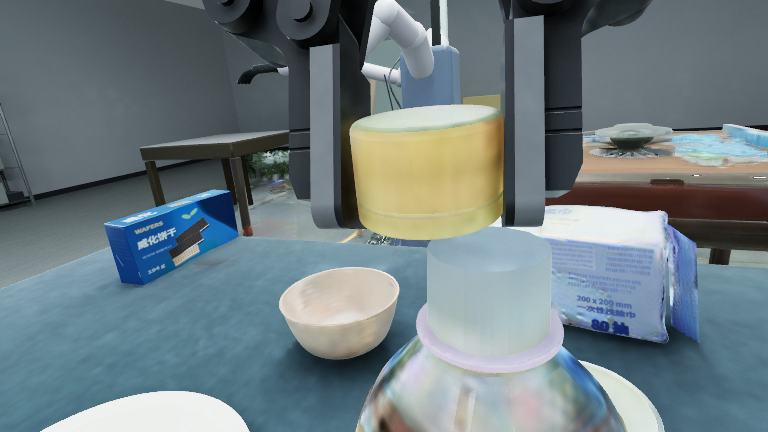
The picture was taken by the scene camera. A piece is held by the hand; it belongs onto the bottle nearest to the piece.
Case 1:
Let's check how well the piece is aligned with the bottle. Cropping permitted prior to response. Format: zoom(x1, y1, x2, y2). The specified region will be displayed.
zoom(250, 10, 610, 370)
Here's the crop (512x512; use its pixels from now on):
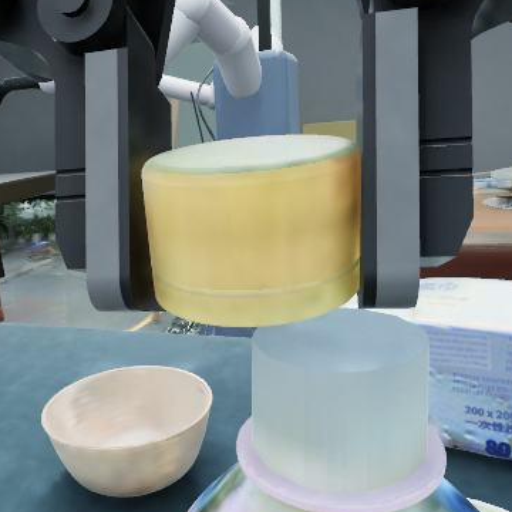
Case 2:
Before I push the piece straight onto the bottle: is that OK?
No. Tilt the piece's top 5° further from the camera, pivoting on its lower end. Shift the piece 12.6 mm to the right. Then push it straight on.
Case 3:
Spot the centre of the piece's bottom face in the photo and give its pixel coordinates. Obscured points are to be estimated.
(255, 284)
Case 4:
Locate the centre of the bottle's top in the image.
(337, 335)
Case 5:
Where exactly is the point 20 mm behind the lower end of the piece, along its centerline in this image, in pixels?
(247, 156)
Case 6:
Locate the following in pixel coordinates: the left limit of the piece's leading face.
(157, 287)
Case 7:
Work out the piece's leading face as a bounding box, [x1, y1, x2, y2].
[155, 252, 360, 328]
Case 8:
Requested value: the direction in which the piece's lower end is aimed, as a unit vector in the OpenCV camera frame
[0.10, 0.92, 0.37]
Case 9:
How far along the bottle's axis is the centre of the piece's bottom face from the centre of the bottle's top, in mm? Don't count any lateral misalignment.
8.9 mm
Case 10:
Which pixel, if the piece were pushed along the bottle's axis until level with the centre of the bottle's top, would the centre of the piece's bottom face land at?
(258, 336)
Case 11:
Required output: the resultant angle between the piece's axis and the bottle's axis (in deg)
5°
